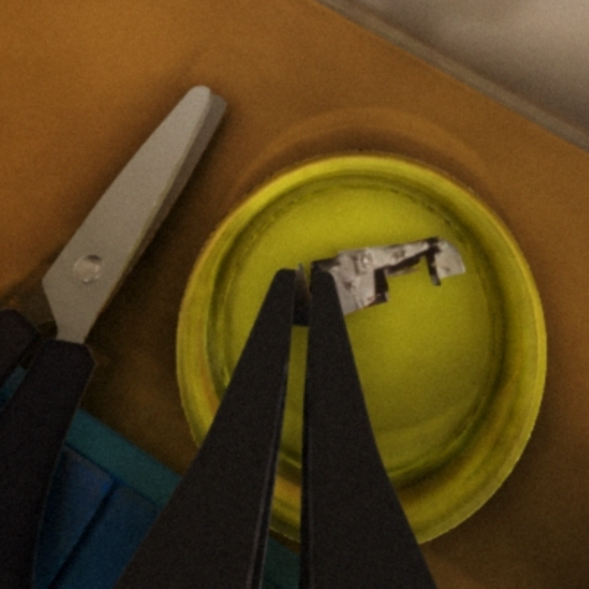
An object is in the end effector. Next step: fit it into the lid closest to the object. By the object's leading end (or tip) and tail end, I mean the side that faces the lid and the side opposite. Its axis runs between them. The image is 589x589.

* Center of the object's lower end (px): (298, 287)
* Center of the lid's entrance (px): (365, 332)
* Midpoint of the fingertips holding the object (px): (303, 285)

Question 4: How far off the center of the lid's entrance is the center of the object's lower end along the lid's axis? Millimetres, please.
Can't tell exactly from nearly end-on: probably 0 to 9 mm. A side view would help.
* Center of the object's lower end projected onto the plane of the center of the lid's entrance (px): (298, 287)
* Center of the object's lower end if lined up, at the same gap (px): (366, 333)

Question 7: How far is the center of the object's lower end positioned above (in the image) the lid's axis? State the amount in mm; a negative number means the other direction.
+8.5

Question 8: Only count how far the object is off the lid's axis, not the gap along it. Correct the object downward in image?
Yes
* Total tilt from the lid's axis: 1°
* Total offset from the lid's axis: 15.9 mm
